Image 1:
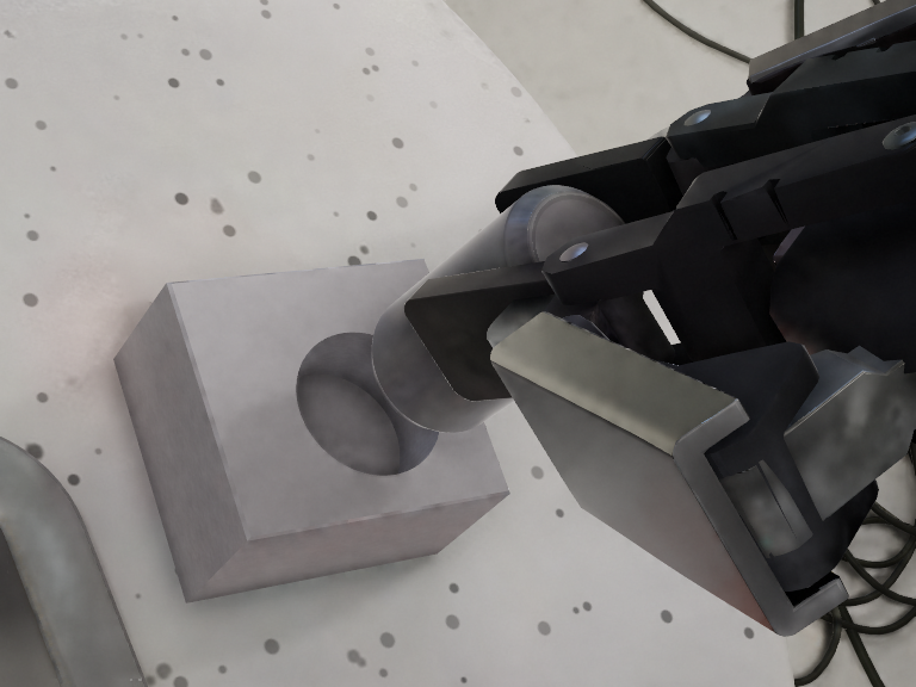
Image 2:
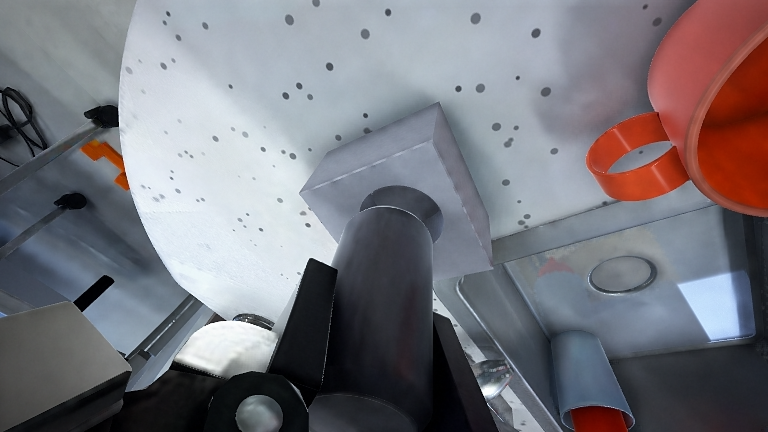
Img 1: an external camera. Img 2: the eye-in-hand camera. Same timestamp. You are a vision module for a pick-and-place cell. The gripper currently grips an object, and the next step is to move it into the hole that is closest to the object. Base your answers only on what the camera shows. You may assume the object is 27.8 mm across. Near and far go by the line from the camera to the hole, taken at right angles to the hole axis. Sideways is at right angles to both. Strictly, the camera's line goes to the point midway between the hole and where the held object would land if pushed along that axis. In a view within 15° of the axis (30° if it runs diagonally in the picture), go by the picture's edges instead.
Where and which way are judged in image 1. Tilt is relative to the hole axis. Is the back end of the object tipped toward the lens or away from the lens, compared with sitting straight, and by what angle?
Toward the lens, 2°
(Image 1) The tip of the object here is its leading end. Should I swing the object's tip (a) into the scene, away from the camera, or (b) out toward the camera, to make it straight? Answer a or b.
b
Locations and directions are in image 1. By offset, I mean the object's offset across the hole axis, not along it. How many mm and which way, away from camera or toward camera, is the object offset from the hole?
4 mm away from the camera.
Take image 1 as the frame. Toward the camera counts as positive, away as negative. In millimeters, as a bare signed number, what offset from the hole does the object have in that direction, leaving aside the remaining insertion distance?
-4
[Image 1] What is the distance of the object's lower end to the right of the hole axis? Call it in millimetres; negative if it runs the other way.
+4
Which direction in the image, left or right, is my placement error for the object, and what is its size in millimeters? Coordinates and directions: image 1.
Right, 4 mm
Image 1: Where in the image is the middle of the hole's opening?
(369, 402)
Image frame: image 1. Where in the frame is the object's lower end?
(427, 370)
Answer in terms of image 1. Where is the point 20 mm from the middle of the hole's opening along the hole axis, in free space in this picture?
(414, 356)
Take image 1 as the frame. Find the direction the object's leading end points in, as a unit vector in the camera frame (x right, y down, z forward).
[-0.49, 0.37, 0.79]
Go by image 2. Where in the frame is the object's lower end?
(388, 236)
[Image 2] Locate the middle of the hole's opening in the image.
(400, 221)
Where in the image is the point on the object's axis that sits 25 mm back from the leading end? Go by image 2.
(377, 298)
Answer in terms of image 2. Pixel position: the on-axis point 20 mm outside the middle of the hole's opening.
(390, 261)
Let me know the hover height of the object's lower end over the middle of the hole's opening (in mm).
14
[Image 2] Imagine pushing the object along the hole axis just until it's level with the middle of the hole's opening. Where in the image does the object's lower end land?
(395, 209)
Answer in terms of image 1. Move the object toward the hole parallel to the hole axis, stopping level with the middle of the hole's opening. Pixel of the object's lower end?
(395, 403)
